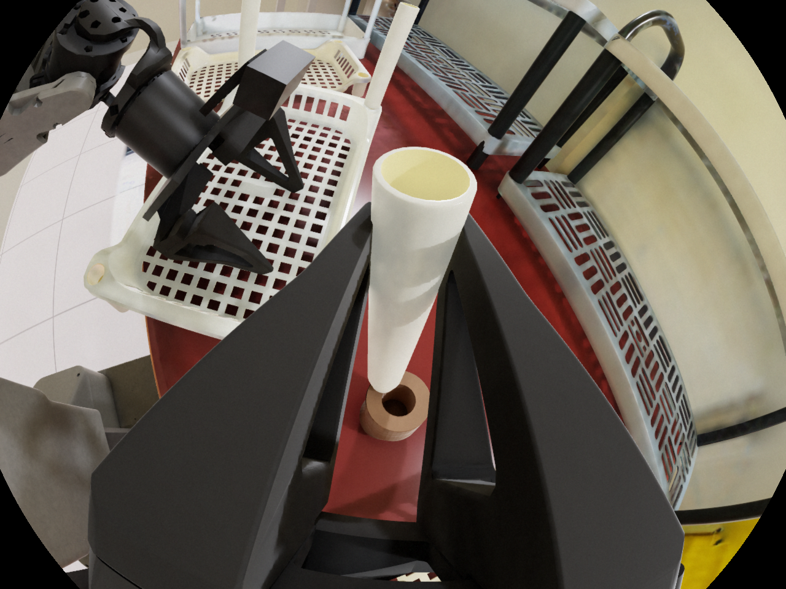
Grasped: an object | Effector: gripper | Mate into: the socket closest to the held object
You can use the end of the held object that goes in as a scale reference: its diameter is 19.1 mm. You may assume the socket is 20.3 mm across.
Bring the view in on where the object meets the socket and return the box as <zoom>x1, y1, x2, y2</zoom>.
<zoom>330, 300, 470, 440</zoom>
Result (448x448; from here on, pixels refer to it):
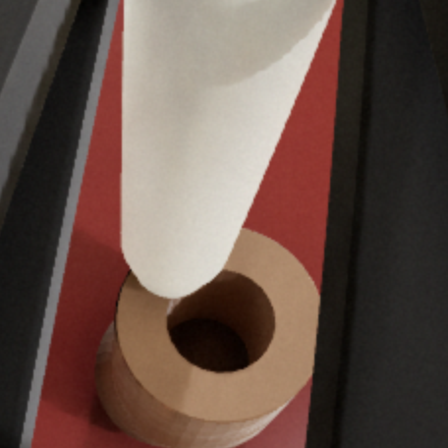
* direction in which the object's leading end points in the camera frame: [-0.08, 0.53, 0.85]
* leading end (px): (171, 260)
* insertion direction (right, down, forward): [-0.10, 0.59, 0.80]
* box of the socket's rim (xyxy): [166, 269, 275, 372]

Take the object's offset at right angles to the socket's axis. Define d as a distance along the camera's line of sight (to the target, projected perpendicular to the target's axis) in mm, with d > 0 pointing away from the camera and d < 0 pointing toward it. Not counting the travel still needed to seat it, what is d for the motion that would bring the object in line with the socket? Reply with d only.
-7.9

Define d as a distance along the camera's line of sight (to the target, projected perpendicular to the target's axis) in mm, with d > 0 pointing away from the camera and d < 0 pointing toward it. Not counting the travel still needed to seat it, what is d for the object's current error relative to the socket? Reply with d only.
7.9
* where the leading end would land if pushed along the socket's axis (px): (170, 263)
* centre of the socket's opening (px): (221, 320)
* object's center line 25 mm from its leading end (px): (179, 220)

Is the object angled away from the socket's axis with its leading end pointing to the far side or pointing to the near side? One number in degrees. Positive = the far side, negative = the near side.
5

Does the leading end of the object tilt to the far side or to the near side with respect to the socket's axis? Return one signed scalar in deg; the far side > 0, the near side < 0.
5
